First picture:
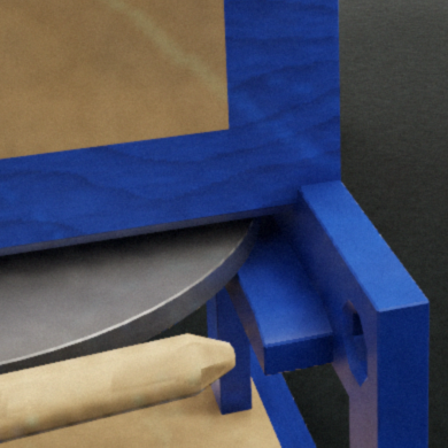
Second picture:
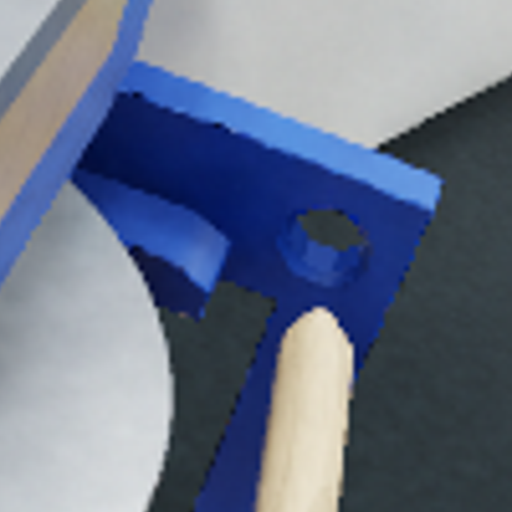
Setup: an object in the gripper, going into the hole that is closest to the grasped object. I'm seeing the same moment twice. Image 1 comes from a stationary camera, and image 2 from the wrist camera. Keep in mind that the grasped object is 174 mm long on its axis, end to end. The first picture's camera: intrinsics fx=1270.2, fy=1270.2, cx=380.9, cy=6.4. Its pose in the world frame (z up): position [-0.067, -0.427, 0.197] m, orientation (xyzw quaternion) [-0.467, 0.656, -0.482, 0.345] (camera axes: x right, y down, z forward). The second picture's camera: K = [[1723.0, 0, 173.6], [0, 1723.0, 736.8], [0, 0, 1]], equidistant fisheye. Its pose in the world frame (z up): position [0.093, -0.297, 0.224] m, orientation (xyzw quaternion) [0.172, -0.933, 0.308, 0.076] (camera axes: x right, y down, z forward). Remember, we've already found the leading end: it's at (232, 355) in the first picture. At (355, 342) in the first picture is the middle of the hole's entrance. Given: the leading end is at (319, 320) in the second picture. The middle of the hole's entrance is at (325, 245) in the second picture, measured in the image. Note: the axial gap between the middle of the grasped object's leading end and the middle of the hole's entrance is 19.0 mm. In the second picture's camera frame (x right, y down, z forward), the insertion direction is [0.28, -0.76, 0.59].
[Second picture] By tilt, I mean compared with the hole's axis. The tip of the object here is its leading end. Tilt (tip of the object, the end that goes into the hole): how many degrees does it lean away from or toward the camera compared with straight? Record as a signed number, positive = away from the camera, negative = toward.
2.7°

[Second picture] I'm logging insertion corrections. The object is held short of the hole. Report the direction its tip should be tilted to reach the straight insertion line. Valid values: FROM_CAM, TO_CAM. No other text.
TO_CAM

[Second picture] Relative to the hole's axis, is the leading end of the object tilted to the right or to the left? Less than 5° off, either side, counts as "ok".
left

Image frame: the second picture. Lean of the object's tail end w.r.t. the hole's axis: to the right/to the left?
right

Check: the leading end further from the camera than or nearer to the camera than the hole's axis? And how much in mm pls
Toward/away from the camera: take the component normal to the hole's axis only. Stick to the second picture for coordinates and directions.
nearer, 3.4 mm

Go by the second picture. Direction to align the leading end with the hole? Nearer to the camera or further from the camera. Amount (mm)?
further, 3.4 mm
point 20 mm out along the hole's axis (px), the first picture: (222, 368)
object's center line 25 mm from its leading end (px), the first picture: (54, 396)
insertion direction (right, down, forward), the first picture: [0.95, -0.11, 0.31]
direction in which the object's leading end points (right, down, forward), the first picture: [0.89, -0.10, 0.44]
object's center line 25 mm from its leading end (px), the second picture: (302, 459)
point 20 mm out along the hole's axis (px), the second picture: (289, 338)
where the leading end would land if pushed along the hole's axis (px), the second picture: (352, 232)
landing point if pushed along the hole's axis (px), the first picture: (359, 330)

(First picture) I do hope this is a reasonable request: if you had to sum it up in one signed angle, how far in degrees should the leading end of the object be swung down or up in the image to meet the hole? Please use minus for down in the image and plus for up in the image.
-1.8°

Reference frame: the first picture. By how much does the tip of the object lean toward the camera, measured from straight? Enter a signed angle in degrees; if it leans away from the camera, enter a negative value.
-8.0°

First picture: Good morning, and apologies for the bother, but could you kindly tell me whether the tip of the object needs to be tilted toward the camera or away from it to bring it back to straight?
Toward
